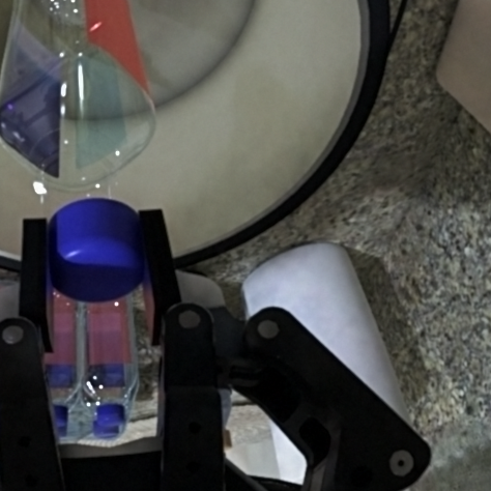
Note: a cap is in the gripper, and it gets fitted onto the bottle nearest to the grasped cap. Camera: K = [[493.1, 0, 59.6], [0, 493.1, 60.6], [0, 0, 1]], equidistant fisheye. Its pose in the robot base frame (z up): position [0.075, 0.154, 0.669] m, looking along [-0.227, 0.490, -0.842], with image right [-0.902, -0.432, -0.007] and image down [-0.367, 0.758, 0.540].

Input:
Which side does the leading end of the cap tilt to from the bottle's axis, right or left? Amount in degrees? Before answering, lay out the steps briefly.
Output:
Leading end at (95, 231)
20 mm back along its center line: (97, 280)
If it were straight, that would be at (97, 283)
The difference has a component of 0.4 px left
At about 3.39 px/mm, that's 0.4 / 3.39 = 0.1 mm
Its back end leans asin(0.1 / 20) = 0° that way
=> 0 degrees
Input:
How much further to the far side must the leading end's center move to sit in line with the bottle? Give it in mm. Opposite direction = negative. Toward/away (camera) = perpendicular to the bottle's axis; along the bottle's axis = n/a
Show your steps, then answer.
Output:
Leading end at (95, 231), bottle at (76, 208)
Gap along the axis ≈ 16.7 mm
Pushed straight on, it lands at (93, 194)
Its miss has a component of 14.1 px to the near side
Scale that way ≈ 1.83 px/mm
Offset = 14.1 / 1.83 = 7.7 mm
=> +7.7
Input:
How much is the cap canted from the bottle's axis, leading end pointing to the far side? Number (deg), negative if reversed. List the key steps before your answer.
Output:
If it were straight, the cap would be seen about 53° from end-on
It's seen about 47° from end-on
Its back end leans 53 - 47 = 6° to the near side, so its leading end points to the far side
=> +6
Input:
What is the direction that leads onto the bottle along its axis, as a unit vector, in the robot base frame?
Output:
[0.00, 0.00, -1.00]
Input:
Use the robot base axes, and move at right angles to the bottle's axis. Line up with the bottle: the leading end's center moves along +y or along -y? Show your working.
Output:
Move right ≈ -6.0 mm, along [-0.88, -0.48, 0.00]
Move to the far side ≈ 7.7 mm, along [-0.48, 0.88, 0.00]
y: -6.0 × -0.48 + 7.7 × 0.88 = 9.7 mm
=> +y
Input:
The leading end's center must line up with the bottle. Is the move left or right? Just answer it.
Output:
Left
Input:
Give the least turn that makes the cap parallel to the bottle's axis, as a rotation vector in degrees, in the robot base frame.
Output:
[-5, -3, 0]
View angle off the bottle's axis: 50 degrees
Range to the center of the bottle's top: 17.9 cm
